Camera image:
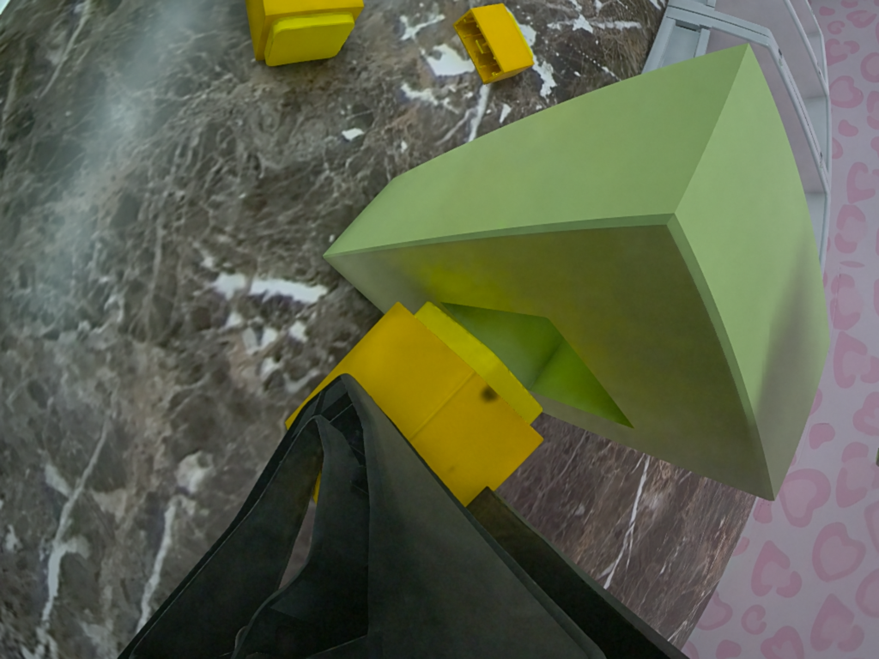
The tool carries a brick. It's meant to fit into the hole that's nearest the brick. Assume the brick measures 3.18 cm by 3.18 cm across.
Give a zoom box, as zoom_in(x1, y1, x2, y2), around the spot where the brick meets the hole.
zoom_in(230, 70, 720, 560)
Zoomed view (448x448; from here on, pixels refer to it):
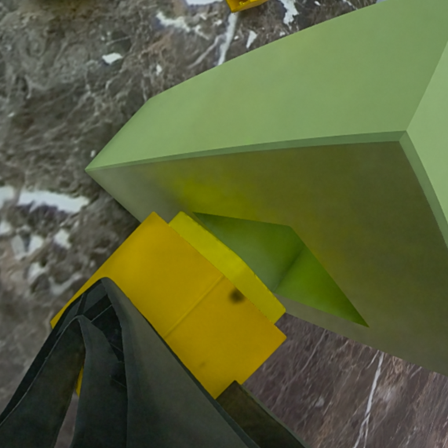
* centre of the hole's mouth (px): (279, 268)
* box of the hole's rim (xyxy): [191, 211, 370, 328]
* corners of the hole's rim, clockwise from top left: (191, 211), (290, 225), (370, 328), (272, 292)
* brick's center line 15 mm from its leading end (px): (190, 306)
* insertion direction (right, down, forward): [0.60, -0.77, 0.21]
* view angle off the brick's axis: 86.0°
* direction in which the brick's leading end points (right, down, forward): [0.69, -0.72, 0.04]
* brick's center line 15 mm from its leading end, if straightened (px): (196, 311)
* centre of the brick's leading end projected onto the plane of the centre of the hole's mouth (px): (244, 246)
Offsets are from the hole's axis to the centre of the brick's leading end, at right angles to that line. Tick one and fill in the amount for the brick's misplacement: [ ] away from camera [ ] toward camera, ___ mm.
Away from camera, 2.1 mm
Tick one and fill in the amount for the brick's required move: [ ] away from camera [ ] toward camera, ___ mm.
Toward camera, 2.1 mm
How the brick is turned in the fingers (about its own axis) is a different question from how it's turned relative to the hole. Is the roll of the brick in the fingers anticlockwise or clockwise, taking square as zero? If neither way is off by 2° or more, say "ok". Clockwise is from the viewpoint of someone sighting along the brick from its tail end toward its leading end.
clockwise
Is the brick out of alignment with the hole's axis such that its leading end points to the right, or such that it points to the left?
right
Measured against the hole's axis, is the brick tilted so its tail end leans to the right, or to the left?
left
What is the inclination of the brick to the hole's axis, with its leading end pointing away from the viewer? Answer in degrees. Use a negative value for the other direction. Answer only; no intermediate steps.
-8.8
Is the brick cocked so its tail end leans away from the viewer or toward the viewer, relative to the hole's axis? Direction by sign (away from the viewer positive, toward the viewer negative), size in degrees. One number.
8.8
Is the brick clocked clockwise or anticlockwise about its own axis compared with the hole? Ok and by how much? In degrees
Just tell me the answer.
13.7° clockwise
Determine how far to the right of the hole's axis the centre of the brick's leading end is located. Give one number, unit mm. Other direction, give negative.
-9.7
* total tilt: 11.6°
